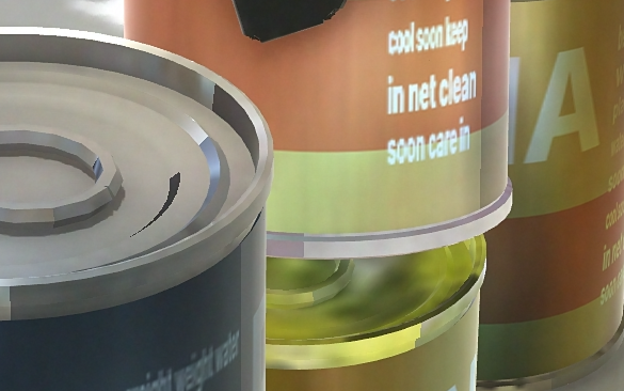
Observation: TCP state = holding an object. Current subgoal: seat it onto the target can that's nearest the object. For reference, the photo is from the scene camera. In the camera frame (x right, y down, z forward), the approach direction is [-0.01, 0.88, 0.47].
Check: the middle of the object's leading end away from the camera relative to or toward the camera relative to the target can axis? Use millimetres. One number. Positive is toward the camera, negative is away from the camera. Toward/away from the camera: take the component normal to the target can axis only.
0
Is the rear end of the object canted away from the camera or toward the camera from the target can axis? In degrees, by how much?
away, 12 degrees
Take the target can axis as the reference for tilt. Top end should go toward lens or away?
toward
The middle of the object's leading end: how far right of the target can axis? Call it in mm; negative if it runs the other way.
+3
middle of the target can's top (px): (292, 241)
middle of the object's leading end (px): (316, 199)
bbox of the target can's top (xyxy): [97, 149, 485, 343]
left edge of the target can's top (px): (96, 237)
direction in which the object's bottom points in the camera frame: [-0.01, 0.96, 0.27]
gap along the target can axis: 6 mm
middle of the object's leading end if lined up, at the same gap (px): (292, 201)
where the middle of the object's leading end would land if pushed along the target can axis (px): (315, 240)
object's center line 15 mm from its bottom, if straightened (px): (318, 102)
